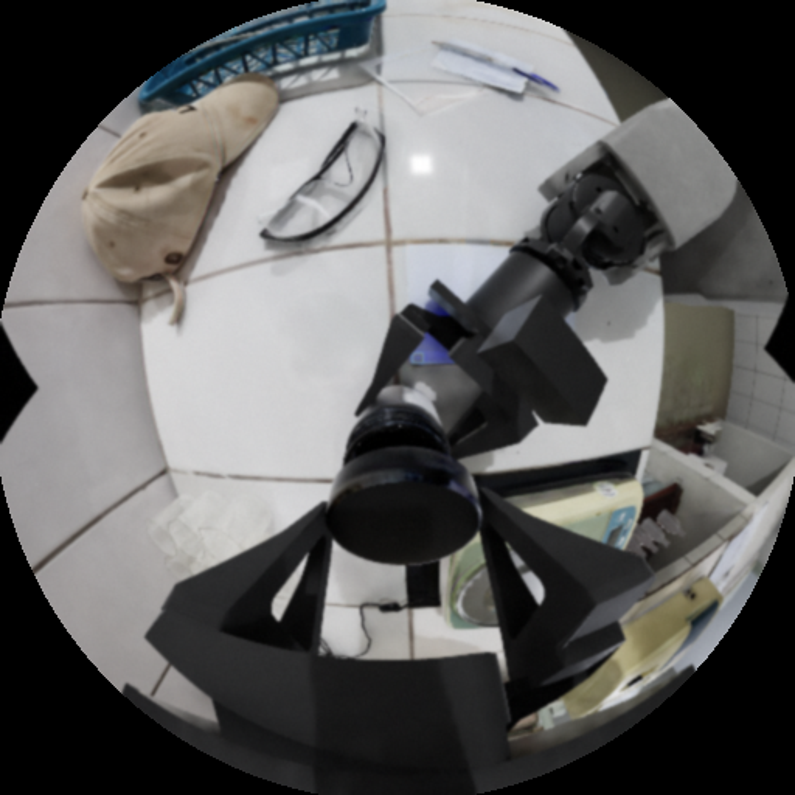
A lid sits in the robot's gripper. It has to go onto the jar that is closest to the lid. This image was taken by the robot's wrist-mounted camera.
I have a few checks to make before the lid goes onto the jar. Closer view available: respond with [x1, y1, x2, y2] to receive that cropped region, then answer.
[280, 380, 530, 630]
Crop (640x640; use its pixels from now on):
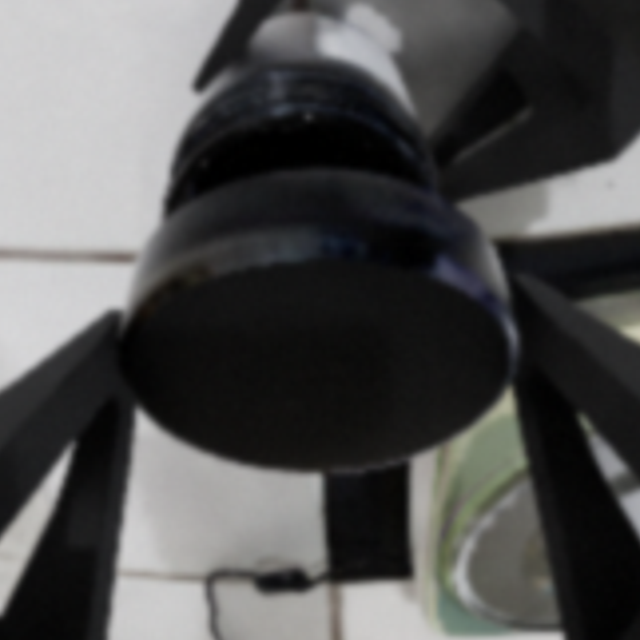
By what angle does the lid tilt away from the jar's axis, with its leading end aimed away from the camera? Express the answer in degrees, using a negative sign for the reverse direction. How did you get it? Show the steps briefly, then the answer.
Leading end at (317, 310)
10 mm back along its center line: (319, 355)
If it were straight, that would be at (317, 344)
The difference has a component of 12.3 px away from the camera
At about 4.7 px/mm, that's 12.3 / 4.7 = 2.6 mm
Its back end leans asin(2.6 / 10) = 15° that way, so its leading end points towards the camera
Answer: -15
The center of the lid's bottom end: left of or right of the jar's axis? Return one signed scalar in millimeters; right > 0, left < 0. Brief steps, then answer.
Leading end at (317, 310), jar at (300, 249)
Gap along the axis ≈ 23.1 mm
Pushed straight on, it lands at (317, 246)
Its miss has a component of 17.3 px right
Scale that way ≈ 4.93 px/mm
Offset = 17.3 / 4.93 = 3.5 mm
Answer: +3.5
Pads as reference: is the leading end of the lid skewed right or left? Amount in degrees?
0°
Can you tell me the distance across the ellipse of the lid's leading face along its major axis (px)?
369
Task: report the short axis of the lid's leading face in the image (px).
240
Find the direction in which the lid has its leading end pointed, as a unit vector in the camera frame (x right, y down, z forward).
[-0.01, -0.48, 0.88]
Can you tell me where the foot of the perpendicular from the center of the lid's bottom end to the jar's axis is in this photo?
(297, 313)
